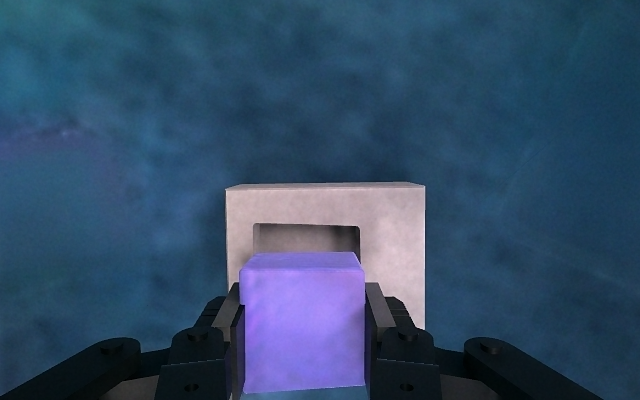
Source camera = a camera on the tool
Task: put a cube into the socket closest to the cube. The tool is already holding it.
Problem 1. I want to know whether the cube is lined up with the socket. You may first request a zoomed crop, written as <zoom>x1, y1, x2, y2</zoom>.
<zoom>200, 140, 460, 400</zoom>
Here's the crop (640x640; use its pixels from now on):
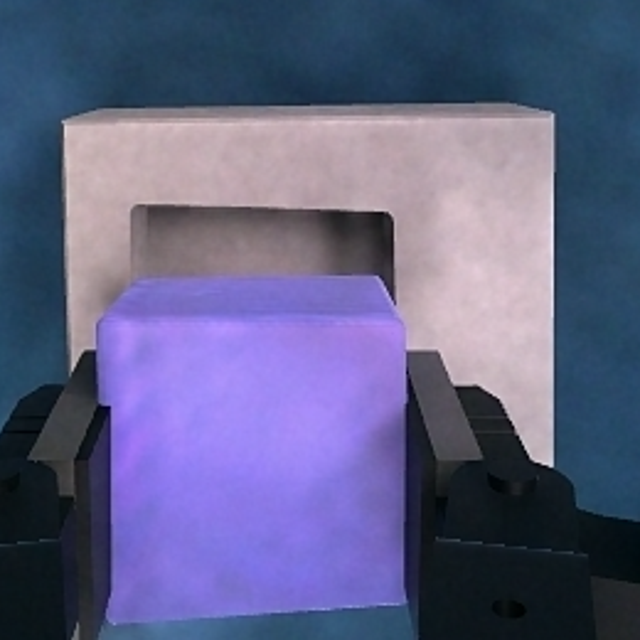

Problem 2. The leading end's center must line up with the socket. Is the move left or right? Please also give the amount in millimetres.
Left, 0.1 mm

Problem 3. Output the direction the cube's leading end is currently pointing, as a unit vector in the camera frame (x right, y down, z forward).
[-0.01, -0.05, 1.00]

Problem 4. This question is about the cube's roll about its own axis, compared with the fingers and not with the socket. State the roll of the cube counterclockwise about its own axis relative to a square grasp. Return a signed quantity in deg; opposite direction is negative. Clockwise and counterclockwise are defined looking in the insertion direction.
3

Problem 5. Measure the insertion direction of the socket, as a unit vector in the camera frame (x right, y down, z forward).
[-0.01, -0.08, 1.00]

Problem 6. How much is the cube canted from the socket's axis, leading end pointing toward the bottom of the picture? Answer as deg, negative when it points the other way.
2

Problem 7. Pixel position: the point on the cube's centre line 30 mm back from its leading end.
[257, 455]

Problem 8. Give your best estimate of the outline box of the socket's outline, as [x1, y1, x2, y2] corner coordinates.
[125, 201, 398, 461]

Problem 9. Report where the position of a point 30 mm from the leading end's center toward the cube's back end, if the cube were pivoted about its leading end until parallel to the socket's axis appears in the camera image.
[256, 463]

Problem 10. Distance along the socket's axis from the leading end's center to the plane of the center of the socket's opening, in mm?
Can't tell exactly when looking along the axis: probably 5 to 24 mm. A side view would settle it.

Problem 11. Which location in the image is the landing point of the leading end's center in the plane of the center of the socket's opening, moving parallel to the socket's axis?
[263, 366]

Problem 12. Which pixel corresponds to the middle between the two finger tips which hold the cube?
[261, 435]

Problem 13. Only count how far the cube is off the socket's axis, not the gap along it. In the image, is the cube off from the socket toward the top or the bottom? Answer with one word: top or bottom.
bottom

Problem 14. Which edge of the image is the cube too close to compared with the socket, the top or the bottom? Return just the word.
bottom

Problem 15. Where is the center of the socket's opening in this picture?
[262, 331]

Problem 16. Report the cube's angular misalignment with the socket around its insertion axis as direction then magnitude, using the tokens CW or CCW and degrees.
CCW 2

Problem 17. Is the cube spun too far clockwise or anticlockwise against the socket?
anticlockwise

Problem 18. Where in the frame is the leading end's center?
[261, 390]

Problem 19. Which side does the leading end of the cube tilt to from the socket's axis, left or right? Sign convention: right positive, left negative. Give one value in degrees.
0
